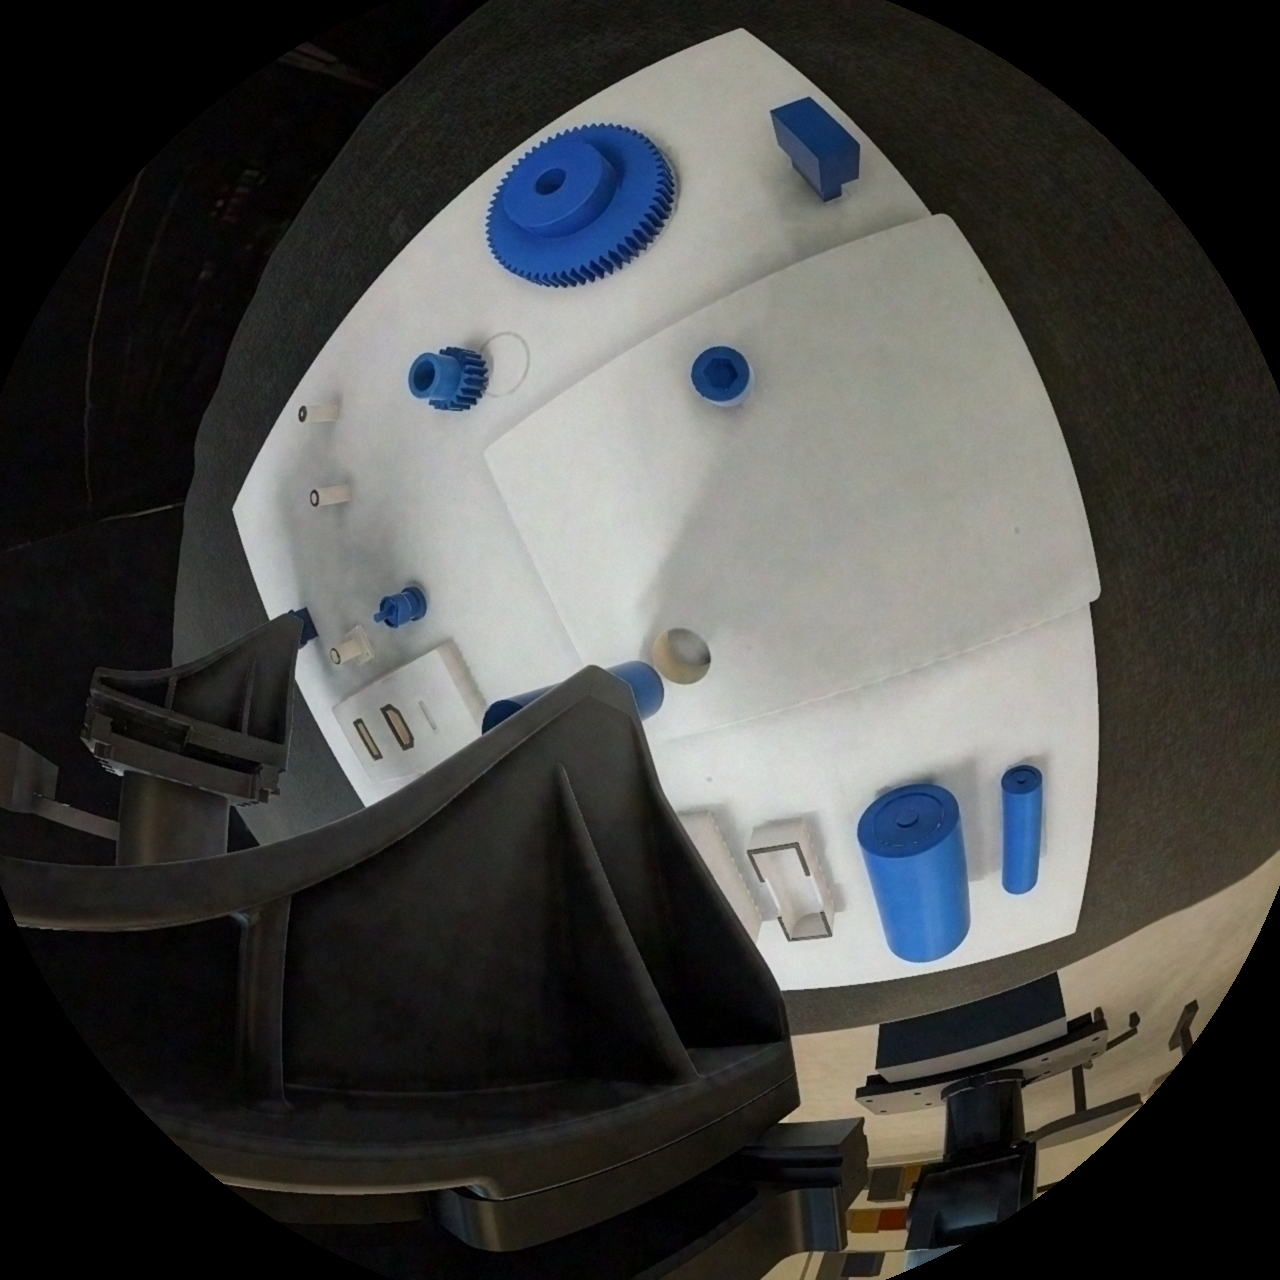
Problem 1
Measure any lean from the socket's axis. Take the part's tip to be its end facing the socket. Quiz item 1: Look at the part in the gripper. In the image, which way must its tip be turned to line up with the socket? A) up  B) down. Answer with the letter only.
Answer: A
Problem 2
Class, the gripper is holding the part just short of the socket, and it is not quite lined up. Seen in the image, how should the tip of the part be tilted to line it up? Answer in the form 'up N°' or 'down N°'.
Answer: up 12°
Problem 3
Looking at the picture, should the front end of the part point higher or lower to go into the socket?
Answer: higher
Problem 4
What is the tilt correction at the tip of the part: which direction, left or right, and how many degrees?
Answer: Left, 7°
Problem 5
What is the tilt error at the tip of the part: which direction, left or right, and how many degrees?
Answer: Right, 7°
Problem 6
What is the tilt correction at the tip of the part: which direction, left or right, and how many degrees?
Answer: Left, 7°
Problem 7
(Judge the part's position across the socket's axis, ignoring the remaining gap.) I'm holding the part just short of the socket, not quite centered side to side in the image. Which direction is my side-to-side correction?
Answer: Rightward.
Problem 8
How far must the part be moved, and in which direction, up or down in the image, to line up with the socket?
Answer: 6.0 mm up
